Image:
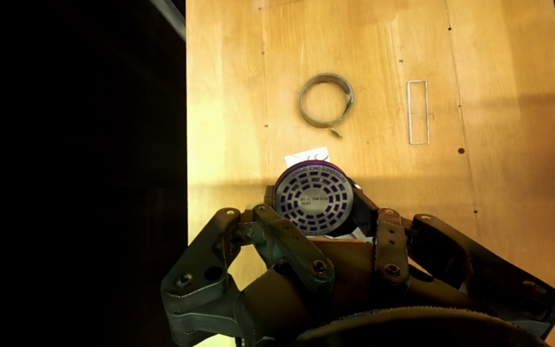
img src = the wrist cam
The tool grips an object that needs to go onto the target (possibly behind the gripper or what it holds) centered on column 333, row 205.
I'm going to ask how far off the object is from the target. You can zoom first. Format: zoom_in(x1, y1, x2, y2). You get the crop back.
zoom_in(220, 130, 390, 300)
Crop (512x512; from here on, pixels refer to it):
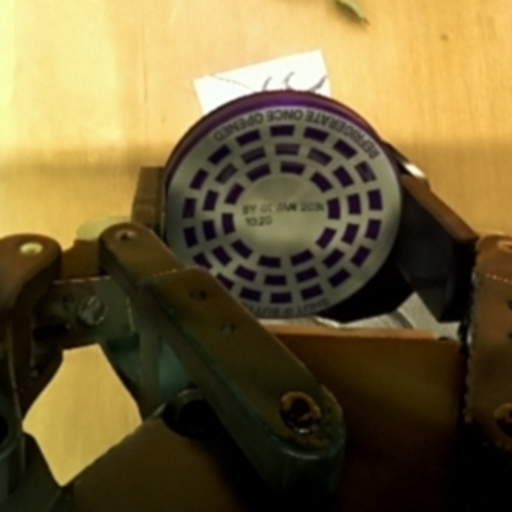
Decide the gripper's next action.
Swing the object's tail end 7 deg left and 24 deg up in the image, pivoting on its leading end. Shift the object 2.10 cm right and 0.79 cm down in the image. Then push it straight on.
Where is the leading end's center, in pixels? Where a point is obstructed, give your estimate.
(276, 203)
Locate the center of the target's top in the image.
(342, 226)
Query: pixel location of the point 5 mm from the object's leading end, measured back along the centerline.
(279, 211)
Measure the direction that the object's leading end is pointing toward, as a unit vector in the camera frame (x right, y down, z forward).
[0.00, -0.34, 0.94]
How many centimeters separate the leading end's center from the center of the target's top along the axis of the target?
Hard to tell when looking along the axis: roughly 1.80 to 3.80 cm. A side view would help.
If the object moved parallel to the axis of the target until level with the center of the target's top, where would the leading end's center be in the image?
(273, 200)
